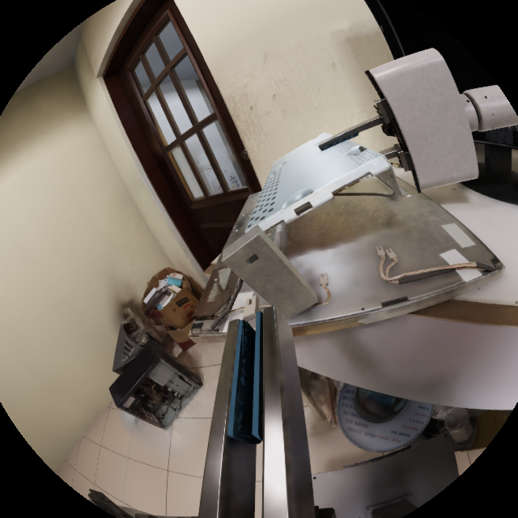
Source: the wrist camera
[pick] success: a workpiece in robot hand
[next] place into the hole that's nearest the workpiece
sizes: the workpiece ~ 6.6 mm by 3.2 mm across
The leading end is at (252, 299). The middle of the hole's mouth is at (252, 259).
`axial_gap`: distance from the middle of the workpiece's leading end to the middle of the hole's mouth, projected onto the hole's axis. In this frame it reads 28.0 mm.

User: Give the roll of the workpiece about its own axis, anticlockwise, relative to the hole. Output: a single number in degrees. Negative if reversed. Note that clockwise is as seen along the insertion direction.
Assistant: -7

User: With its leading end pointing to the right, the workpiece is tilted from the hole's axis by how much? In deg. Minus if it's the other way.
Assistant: 6

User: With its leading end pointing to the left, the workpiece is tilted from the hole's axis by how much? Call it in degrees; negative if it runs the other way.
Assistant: -6

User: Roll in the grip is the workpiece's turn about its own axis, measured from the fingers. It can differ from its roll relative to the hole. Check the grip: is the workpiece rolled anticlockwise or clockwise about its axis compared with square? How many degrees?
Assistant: anticlockwise, 3 degrees

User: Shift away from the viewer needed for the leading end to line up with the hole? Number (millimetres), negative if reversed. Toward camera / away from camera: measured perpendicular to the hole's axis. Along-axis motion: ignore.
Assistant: -5.3
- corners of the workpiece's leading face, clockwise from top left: (245, 299), (256, 294), (259, 299), (249, 304)
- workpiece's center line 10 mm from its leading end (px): (251, 312)
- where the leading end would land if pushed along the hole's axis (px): (250, 266)
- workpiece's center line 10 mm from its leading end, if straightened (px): (253, 314)
